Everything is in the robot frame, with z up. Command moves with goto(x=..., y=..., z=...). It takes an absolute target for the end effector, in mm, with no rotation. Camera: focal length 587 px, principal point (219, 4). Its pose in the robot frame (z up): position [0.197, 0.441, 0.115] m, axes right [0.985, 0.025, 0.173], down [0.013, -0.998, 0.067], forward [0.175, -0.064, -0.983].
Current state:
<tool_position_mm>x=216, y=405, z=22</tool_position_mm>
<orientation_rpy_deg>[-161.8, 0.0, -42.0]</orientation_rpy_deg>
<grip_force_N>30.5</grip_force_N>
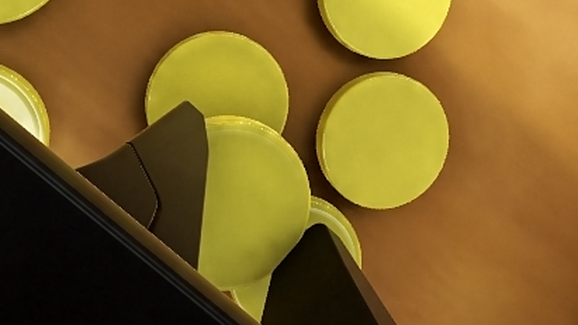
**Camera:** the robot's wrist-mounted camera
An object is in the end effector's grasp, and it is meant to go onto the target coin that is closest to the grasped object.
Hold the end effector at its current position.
goto(x=216, y=405, z=22)
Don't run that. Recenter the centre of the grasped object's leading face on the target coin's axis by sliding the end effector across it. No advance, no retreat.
goto(x=218, y=417, z=22)
